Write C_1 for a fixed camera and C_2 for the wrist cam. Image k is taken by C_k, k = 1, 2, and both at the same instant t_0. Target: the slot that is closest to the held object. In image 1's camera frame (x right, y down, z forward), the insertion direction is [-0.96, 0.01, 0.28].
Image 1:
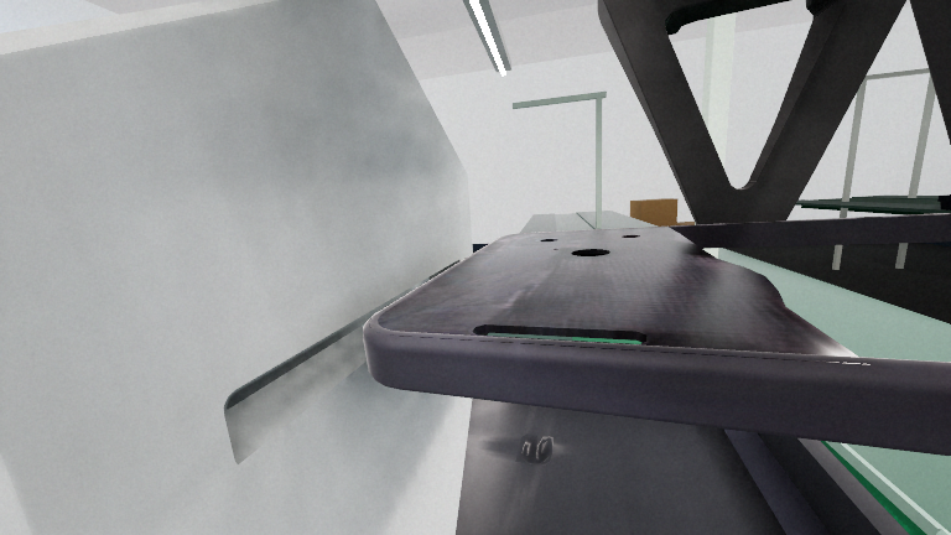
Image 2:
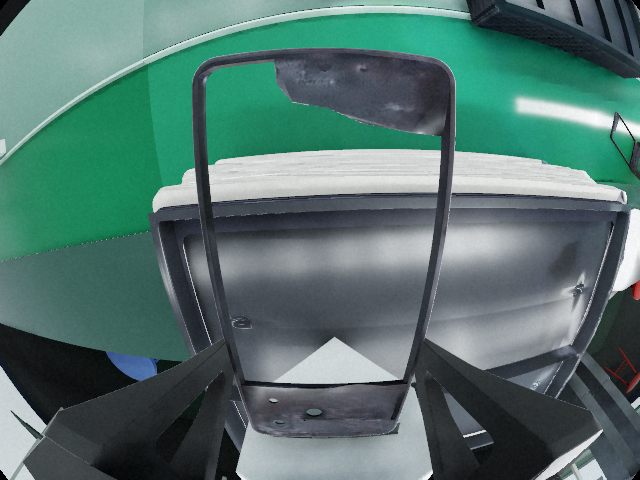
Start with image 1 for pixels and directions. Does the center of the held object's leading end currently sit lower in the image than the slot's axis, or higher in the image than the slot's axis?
higher
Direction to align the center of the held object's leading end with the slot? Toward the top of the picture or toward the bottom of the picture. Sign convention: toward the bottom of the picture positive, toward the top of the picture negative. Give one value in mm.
8.3
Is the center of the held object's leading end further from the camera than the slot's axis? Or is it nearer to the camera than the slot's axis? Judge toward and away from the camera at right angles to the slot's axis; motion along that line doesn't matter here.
further
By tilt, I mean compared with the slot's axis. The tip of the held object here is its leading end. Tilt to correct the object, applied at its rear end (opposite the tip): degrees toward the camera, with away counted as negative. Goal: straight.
-3°
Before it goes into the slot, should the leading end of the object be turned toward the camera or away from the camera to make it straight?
toward
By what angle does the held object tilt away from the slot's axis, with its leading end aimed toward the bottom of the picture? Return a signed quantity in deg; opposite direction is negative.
0
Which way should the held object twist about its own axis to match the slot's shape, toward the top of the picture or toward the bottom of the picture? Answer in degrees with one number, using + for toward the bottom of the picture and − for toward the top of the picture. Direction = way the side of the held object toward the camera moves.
-2
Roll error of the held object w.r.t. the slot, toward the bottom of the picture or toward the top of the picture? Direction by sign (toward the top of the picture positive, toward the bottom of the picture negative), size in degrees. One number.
-2
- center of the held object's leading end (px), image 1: x=459, y=273
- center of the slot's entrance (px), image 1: x=403, y=311
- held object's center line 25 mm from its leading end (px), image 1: x=578, y=272
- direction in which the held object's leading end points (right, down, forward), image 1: [-0.94, 0.01, 0.34]
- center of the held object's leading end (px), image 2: x=323, y=433
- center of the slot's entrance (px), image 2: x=335, y=432
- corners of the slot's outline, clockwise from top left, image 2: x=270, y=425, x=400, y=422, x=402, y=433, x=268, y=436
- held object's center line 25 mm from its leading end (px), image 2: x=324, y=410
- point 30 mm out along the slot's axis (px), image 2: x=334, y=405
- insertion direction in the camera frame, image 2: [0.06, 0.94, 0.33]
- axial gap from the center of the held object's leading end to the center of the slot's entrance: 11.2 mm
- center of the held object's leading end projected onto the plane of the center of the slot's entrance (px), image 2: x=324, y=442
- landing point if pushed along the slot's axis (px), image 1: x=413, y=273
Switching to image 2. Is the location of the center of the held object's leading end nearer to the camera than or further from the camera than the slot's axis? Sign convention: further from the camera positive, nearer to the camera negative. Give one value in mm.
-6.4
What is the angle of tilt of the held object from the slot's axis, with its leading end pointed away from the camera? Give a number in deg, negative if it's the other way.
1
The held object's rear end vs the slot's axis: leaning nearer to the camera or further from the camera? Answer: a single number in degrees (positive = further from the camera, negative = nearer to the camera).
-1
